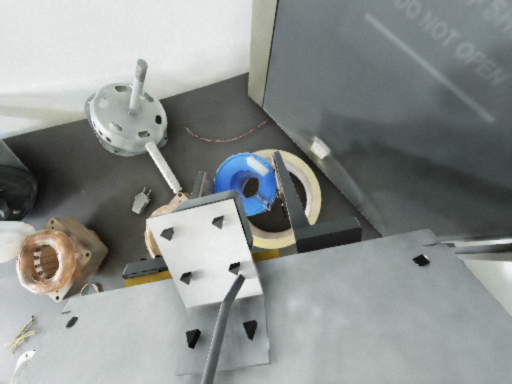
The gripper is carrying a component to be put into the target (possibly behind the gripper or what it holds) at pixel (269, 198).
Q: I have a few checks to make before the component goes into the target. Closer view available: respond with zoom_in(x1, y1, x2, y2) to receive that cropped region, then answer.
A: zoom_in(140, 120, 360, 340)
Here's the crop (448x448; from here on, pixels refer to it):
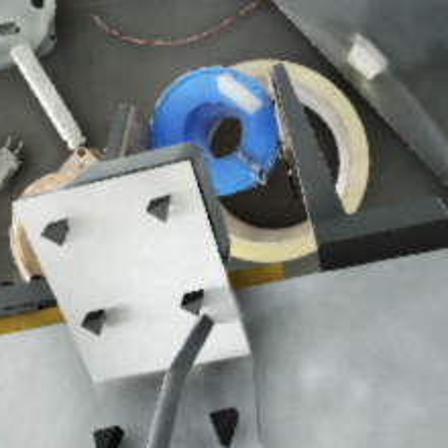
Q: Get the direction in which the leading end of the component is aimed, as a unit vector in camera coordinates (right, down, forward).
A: [0.15, 0.07, 0.99]
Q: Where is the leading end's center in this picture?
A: (231, 140)
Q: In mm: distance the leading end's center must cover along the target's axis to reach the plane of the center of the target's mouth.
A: Hard to tell when looking along the axis: roughly 0 to 8 mm. A look from the side would help.
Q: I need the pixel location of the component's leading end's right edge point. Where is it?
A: (282, 140)
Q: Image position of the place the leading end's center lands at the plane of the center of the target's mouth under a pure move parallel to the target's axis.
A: (231, 140)
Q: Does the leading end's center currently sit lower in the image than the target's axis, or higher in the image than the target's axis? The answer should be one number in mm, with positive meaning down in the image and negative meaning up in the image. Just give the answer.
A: -9.1
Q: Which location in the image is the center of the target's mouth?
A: (263, 159)
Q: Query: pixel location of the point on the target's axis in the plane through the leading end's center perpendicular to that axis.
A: (263, 159)
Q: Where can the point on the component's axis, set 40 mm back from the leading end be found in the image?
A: (214, 131)
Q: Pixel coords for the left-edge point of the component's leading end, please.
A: (181, 141)
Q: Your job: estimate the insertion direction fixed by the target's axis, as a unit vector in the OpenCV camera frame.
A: [0.16, 0.06, 0.98]
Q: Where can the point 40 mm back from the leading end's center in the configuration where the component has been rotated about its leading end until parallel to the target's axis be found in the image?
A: (213, 133)
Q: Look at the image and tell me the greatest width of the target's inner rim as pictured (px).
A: 166 px
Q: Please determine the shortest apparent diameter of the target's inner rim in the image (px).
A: 164 px
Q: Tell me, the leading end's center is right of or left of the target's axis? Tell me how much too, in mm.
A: Left, 15.7 mm
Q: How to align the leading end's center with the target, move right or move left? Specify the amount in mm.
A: Right, 15.7 mm
